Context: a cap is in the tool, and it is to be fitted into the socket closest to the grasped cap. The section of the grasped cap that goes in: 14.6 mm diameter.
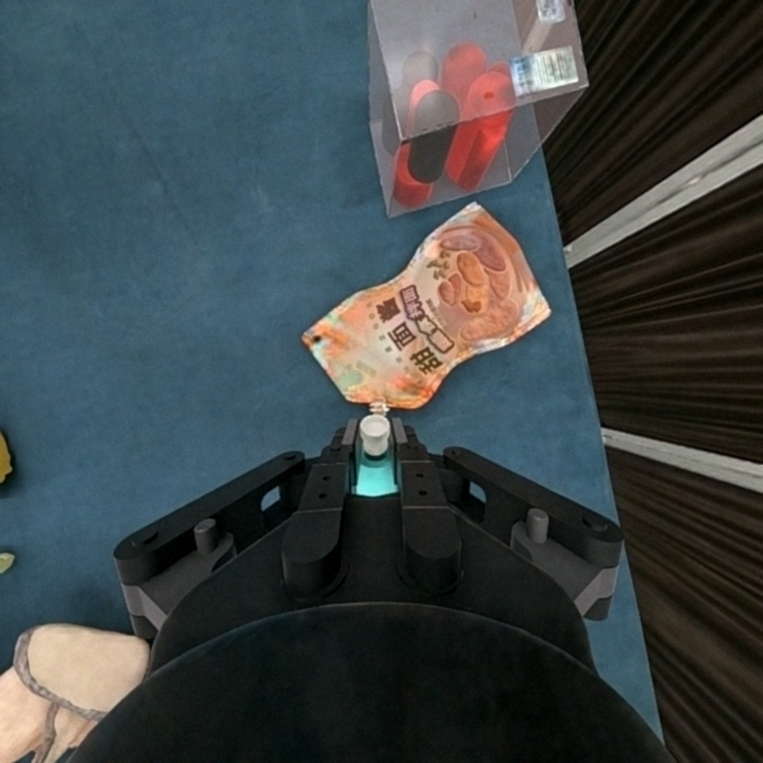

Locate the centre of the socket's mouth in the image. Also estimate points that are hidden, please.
(375, 453)
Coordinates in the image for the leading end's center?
(375, 445)
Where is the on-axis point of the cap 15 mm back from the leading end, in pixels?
(374, 429)
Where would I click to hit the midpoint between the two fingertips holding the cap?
(375, 438)
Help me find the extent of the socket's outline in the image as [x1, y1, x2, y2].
[363, 445, 387, 461]
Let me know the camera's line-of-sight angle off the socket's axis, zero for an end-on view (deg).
49 deg
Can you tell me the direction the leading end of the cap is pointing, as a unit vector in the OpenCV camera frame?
[0.01, 0.78, 0.62]
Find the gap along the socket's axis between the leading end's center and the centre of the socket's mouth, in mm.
8 mm
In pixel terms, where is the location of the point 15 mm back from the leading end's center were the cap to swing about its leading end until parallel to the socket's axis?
(375, 425)
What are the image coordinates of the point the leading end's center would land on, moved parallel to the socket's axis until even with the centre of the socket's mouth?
(375, 456)
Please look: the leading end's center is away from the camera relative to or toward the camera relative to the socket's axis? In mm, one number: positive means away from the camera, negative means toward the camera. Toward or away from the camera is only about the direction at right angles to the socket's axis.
-3
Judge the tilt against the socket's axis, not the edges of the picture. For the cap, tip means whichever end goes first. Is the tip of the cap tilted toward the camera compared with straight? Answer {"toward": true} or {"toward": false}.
{"toward": false}
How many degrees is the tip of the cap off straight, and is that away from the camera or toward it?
13°, away from the camera
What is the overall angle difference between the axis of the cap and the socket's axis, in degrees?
13 deg
